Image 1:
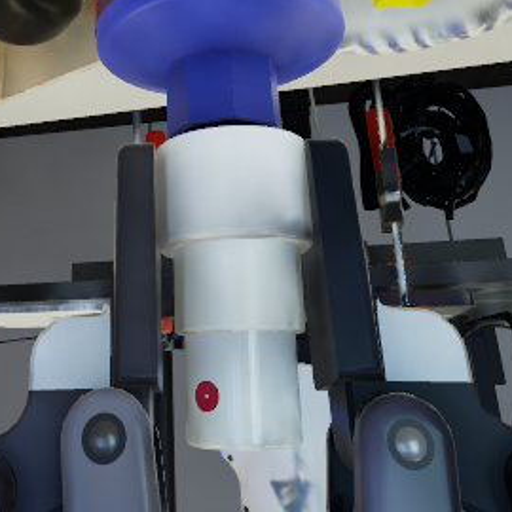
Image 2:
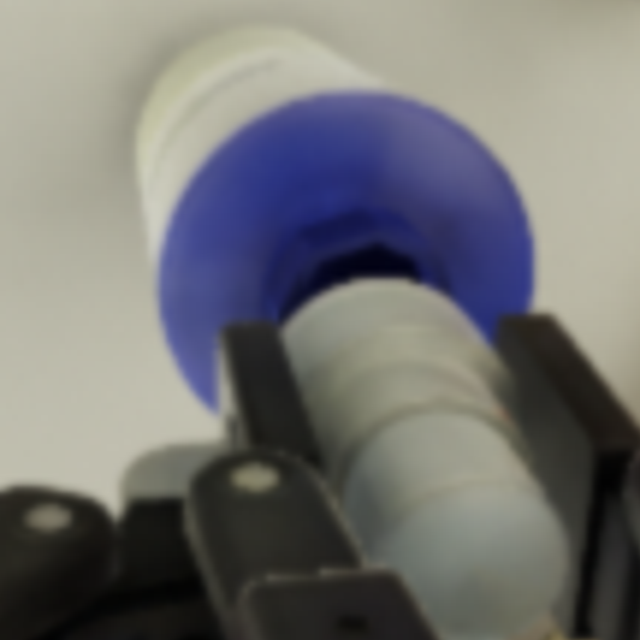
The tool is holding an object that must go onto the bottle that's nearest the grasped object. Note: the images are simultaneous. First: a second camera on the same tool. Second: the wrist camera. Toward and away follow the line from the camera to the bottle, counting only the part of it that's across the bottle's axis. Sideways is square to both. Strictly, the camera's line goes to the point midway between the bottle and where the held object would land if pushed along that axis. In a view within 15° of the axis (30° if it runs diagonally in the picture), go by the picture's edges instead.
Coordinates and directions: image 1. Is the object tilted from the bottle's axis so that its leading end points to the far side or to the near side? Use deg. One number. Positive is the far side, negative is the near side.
1
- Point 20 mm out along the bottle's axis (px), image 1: [232, 240]
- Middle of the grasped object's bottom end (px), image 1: [230, 151]
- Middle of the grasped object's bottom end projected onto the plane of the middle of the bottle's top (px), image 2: [365, 375]

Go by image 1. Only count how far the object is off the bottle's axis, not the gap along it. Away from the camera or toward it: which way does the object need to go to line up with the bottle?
away
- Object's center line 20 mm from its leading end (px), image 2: [406, 450]
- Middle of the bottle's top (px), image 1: [225, 137]
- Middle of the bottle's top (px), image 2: [368, 320]
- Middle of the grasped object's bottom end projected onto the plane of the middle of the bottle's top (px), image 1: [228, 124]
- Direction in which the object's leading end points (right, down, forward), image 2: [0.01, -0.36, 0.93]
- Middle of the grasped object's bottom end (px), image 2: [372, 389]
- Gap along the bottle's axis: 5.3 mm
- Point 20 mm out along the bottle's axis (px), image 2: [400, 370]

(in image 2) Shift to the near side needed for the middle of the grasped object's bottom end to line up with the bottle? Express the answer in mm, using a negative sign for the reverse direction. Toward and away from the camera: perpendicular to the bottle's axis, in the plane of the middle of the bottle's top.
5.9
